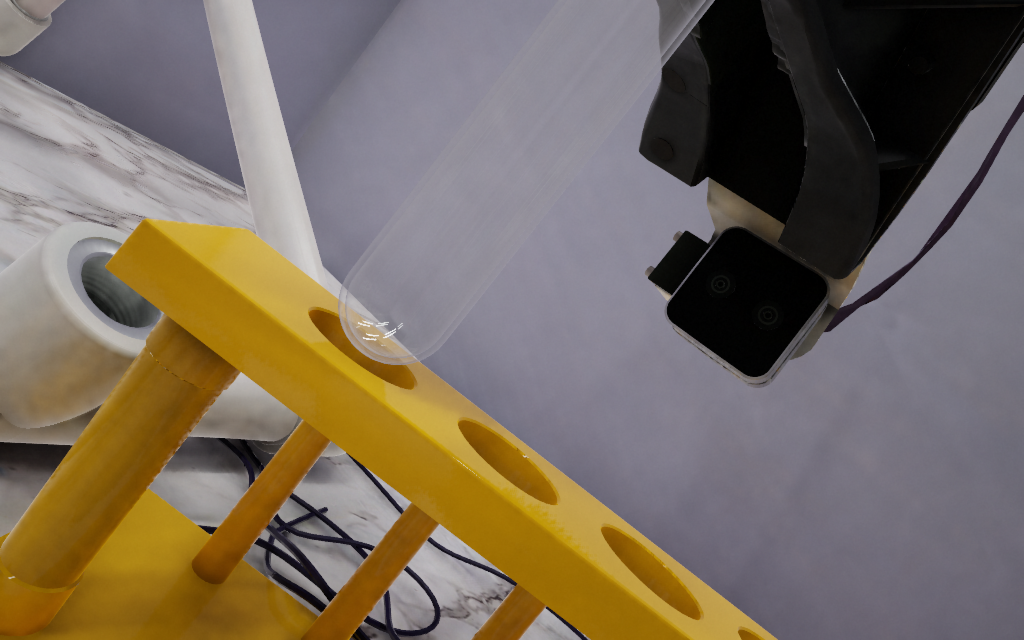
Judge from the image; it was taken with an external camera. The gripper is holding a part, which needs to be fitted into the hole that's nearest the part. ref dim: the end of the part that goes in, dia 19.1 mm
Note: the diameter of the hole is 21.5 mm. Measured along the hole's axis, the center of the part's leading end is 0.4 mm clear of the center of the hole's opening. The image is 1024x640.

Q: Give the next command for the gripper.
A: Shift the part 4.3 mm away from the viewer. Then guide it straight in.
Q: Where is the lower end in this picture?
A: (363, 351)
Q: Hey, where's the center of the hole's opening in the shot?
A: (364, 347)
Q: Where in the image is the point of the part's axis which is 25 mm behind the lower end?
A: (454, 234)
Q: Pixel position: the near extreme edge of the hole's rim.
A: (353, 361)
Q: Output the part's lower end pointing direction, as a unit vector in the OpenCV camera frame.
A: [-0.62, 0.78, 0.07]
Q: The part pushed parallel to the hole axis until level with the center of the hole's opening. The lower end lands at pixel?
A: (361, 353)
